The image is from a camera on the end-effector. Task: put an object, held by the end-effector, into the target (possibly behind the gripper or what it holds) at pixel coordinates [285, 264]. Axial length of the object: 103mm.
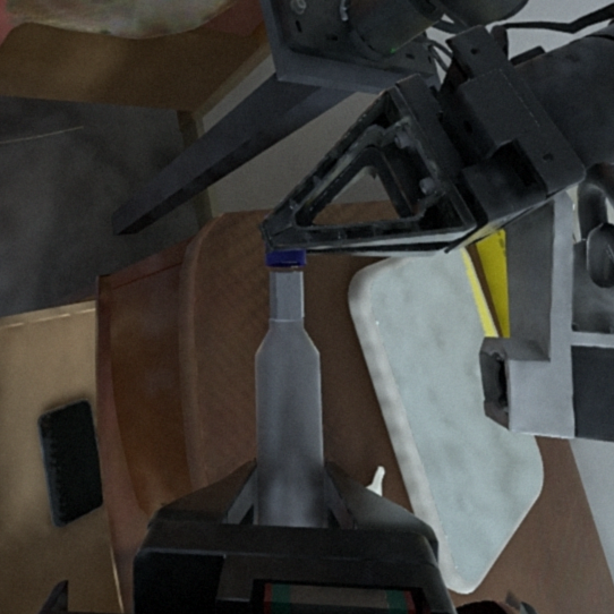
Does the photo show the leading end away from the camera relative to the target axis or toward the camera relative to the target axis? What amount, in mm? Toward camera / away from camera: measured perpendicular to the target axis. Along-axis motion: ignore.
Unclear from this view: somewhere between 20.0 mm toward and 3.0 mm toward. A closer look or another angle would help.
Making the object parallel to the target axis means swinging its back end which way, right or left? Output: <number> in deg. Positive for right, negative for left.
0
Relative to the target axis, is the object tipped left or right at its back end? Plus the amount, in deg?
0 degrees
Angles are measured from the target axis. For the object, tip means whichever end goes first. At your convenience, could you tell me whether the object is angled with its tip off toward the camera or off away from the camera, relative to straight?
Toward
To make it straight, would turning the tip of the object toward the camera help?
No
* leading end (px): [286, 271]
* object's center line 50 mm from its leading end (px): [289, 399]
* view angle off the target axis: 83 degrees
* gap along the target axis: 4.1 mm
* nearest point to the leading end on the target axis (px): [285, 274]
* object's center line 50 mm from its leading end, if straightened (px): [289, 404]
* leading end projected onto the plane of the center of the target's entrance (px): [285, 261]
